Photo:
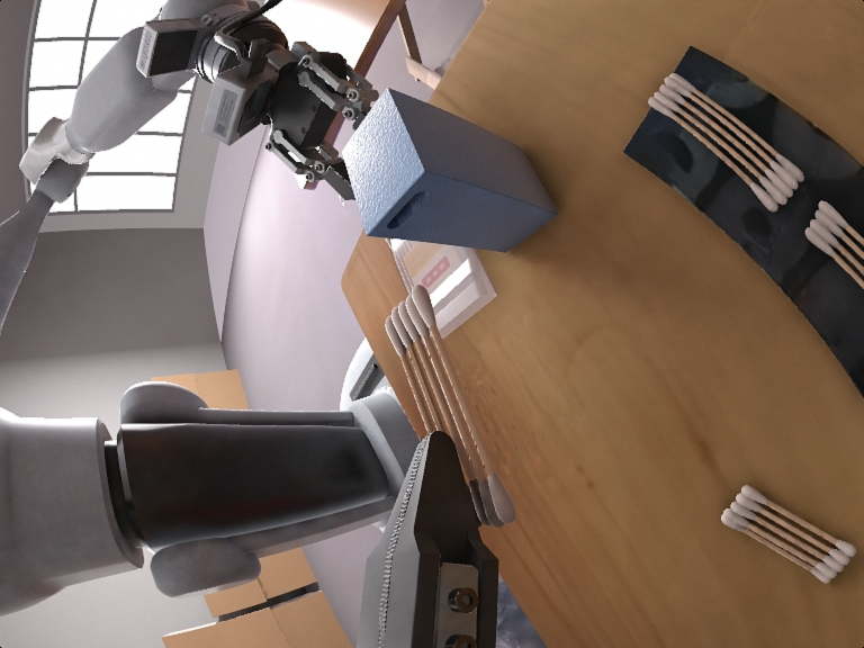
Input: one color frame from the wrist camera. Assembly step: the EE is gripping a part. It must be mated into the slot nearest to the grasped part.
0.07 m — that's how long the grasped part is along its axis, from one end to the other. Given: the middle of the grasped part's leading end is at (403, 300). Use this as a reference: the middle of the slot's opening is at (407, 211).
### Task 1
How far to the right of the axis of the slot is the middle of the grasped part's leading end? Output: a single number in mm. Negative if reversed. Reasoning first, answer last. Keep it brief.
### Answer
Leading end at (403, 300), slot at (407, 211)
Gap along the axis ≈ 32.0 mm
Pushed straight in, it lands at (375, 215)
Its miss has a component of 31.2 px to the left
Scale that way ≈ 2.94 px/mm
Offset = 31.2 / 2.94 = 10.6 mm
Answer: -10.6
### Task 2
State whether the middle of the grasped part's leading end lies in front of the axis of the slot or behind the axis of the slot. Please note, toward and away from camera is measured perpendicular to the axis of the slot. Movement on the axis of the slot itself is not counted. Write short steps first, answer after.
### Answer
Leading end at (403, 300), slot at (407, 211)
Gap along the axis ≈ 32.0 mm
Pushed straight in, it lands at (375, 215)
Its miss has a component of 6.1 px toward the viewer
Scale that way ≈ 1.59 px/mm
Offset = 6.1 / 1.59 = 3.8 mm
Answer: In front
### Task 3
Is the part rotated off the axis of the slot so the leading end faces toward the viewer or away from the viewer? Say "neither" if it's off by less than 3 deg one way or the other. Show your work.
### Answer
If it were straight, the part would be seen about 70° from end-on
It's seen about 64° from end-on
Its tail end leans 70 - 64 = 6° toward the viewer, so its leading end points away from the viewer
Answer: Away
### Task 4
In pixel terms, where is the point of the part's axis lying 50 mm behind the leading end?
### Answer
(464, 460)
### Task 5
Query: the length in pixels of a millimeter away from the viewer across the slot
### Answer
1.6
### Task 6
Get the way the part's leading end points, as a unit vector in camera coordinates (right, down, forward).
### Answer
[-0.35, -0.87, 0.36]
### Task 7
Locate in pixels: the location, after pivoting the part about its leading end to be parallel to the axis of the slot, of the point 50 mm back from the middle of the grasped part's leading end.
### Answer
(457, 461)
